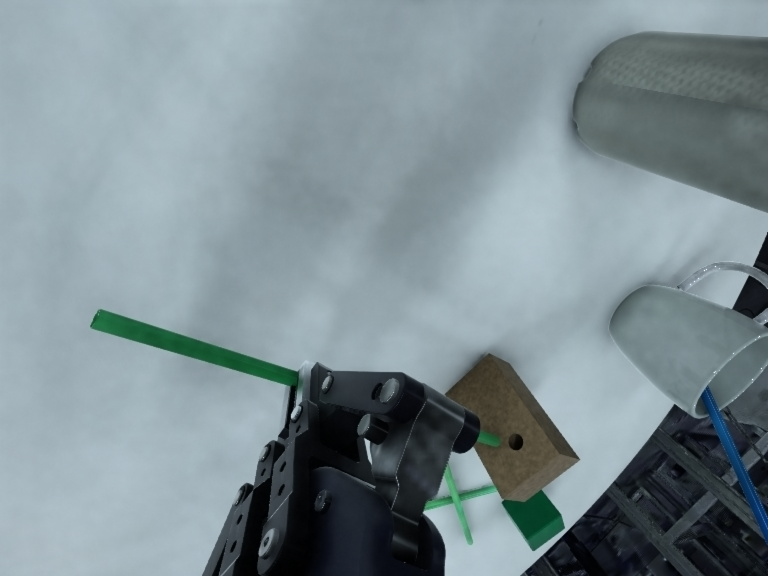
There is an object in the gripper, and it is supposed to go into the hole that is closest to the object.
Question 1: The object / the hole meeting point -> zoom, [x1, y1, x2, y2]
[470, 380, 570, 480]
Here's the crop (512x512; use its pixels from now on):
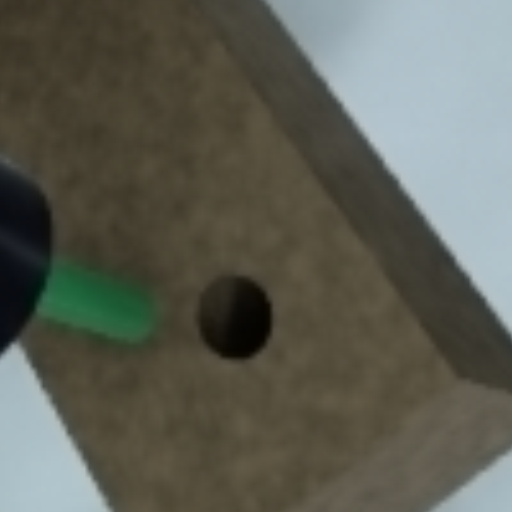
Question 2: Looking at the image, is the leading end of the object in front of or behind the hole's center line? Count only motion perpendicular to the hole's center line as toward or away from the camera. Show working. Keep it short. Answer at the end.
Leading end at (132, 313), hole at (234, 316)
Gap along the axis ≈ 9.9 mm
Pushed straight in, it lands at (170, 323)
Its miss has a component of 62.2 px away from the viewer
Scale that way ≈ 6.68 px/mm
Offset = 62.2 / 6.68 = 9.3 mm
Answer: behind
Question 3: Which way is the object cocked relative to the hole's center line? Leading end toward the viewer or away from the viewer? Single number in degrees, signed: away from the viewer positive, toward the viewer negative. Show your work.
Leading end at (132, 313)
10 mm back along its center line: (92, 301)
If it were straight, that would be at (92, 302)
The difference has a component of 0.9 px away from the viewer
At about 6.61 px/mm, that's 0.9 / 6.61 = 0.1 mm
Its tail end leans asin(0.1 / 10) = 1° that way, so its leading end points toward the viewer
Answer: -1
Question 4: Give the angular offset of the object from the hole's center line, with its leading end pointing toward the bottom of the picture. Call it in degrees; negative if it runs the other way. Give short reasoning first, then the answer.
Leading end at (132, 313)
10 mm back along its center line: (92, 301)
If it were straight, that would be at (92, 302)
The difference has a component of 1.4 px toward the top of the picture
At about 7.78 px/mm, that's 1.4 / 7.78 = 0.2 mm
Its tail end leans asin(0.2 / 10) = 1° that way, so its leading end points toward the bottom of the picture
Answer: 1
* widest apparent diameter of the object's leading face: 56 px
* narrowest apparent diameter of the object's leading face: 46 px
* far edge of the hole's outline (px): (197, 306)
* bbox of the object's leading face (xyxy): [109, 285, 156, 341]
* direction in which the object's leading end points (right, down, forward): [0.70, 0.38, 0.60]
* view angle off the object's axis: 32°
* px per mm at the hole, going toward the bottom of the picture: 7.6
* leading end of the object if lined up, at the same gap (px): (197, 306)
